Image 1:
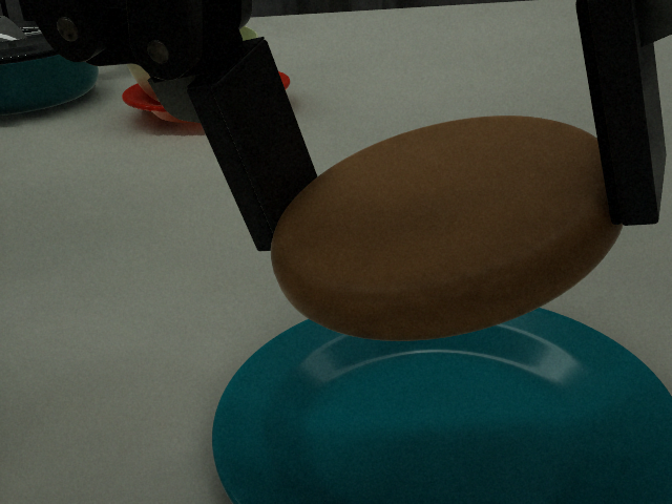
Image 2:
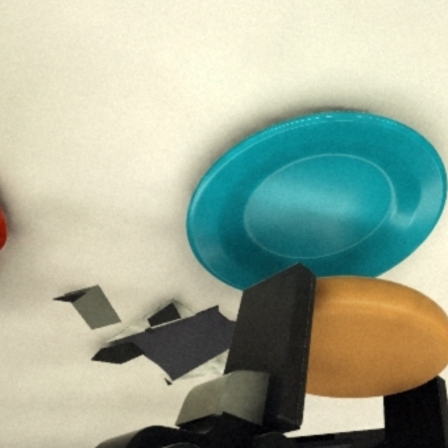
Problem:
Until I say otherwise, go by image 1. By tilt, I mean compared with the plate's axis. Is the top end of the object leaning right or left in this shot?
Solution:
Left.
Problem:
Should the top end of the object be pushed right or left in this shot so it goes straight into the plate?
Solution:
Right.
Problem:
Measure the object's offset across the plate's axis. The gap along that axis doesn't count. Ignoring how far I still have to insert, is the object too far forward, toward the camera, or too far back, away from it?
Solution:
It's too far forward.
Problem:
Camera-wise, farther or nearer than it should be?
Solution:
Nearer
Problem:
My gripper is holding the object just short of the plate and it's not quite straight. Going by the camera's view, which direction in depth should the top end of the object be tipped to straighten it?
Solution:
Away from the camera
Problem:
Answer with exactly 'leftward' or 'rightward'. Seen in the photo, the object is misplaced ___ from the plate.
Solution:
rightward
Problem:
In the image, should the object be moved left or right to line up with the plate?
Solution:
Left
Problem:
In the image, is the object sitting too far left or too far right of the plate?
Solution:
Right
